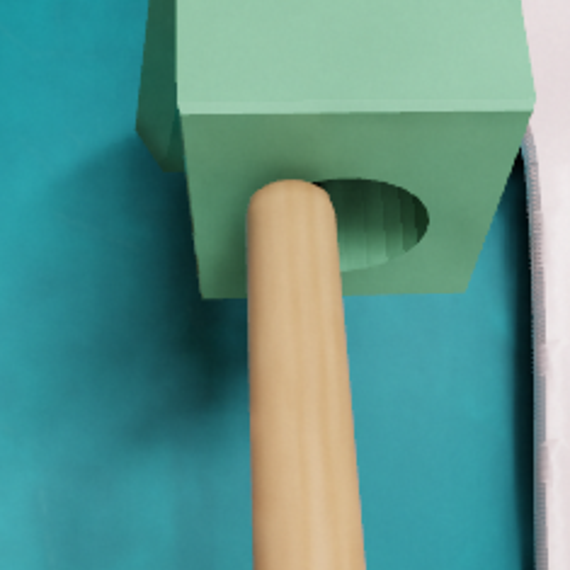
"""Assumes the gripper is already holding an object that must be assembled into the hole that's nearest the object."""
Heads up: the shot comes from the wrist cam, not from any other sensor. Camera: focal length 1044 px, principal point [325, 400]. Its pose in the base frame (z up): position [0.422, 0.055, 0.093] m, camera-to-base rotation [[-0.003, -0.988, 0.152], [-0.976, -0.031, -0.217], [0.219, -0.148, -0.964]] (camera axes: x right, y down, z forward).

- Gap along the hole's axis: 1.2 mm
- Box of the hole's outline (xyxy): [254, 178, 429, 271]
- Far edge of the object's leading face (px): [291, 219]
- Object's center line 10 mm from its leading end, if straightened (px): [296, 357]

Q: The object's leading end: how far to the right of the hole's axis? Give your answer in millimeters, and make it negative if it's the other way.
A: -3.0

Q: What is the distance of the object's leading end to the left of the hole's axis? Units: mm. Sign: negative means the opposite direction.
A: 3.0
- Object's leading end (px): [289, 196]

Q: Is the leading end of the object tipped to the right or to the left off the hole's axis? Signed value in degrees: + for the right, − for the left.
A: 0

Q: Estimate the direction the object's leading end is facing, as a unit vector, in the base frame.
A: [0.98, 0.01, -0.22]
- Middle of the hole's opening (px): [341, 228]

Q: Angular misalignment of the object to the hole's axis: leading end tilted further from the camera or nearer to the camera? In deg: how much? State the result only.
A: 1° nearer
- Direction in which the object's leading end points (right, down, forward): [-0.06, -0.93, 0.35]

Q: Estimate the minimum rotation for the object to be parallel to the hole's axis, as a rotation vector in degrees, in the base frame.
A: [0, 1, 0]

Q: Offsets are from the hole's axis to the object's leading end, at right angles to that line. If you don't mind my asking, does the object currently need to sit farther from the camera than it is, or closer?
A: farther
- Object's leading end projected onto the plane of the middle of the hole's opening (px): [288, 178]
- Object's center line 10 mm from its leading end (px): [297, 358]
